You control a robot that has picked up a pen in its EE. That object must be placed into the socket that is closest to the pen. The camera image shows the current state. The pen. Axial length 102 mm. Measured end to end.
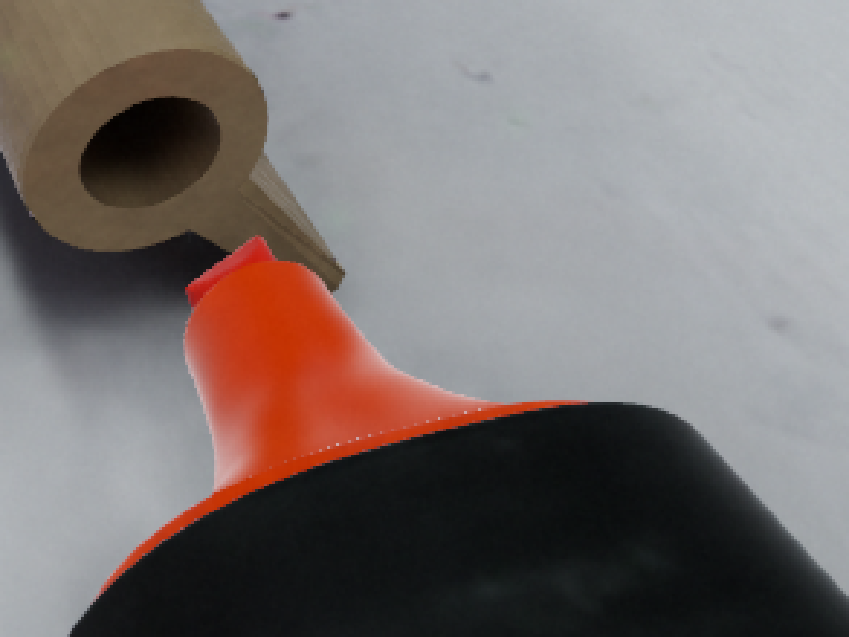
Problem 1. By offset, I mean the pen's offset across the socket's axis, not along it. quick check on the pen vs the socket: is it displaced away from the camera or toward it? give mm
toward the camera, 1.7 mm
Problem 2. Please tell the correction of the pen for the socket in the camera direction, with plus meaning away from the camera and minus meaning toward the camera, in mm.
+1.7 mm
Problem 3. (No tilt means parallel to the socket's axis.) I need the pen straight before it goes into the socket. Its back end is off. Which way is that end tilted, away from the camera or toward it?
Toward the camera.
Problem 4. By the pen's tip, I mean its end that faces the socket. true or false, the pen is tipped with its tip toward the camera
false
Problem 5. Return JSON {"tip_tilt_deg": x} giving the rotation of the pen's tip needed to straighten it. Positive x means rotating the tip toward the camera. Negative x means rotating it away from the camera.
{"tip_tilt_deg": 15}
